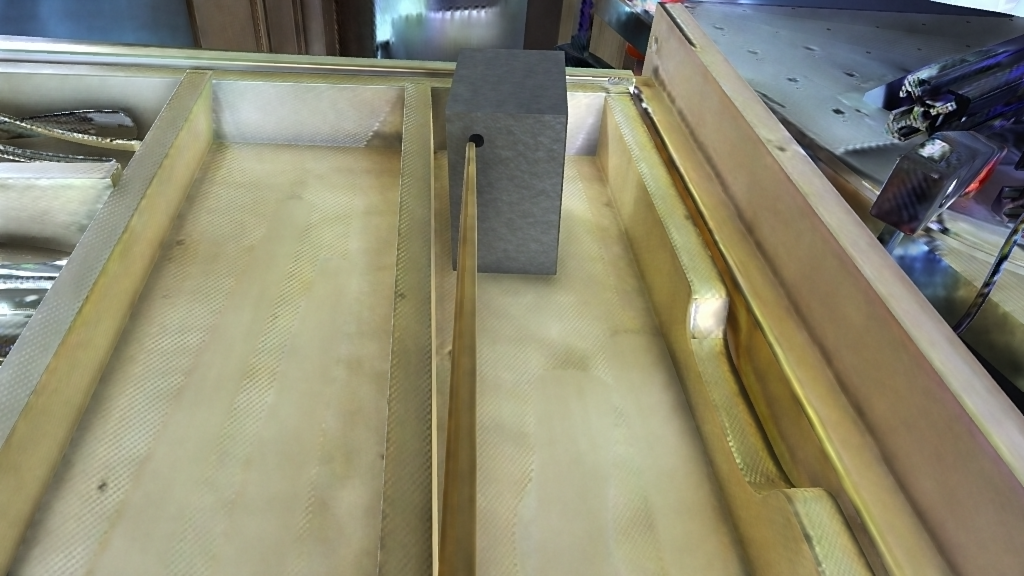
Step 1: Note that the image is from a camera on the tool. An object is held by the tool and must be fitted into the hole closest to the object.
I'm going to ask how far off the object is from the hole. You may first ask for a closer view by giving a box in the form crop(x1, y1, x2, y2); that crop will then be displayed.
crop(430, 100, 530, 200)
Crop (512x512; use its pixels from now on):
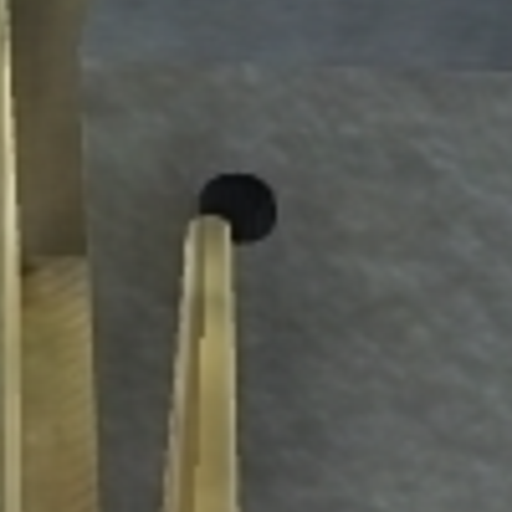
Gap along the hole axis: 4.3 mm
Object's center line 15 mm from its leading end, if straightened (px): (190,350)
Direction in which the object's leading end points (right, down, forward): [-0.03, -0.65, 0.76]
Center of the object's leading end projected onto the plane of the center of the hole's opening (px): (214,203)
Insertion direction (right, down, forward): [0.03, -0.64, 0.77]
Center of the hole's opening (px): (237,208)
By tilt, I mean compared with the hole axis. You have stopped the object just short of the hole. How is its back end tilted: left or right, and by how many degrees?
Right, 4°
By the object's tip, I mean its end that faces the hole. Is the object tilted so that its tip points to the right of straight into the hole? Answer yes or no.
no
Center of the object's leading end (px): (209,234)
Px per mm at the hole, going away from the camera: 13.5
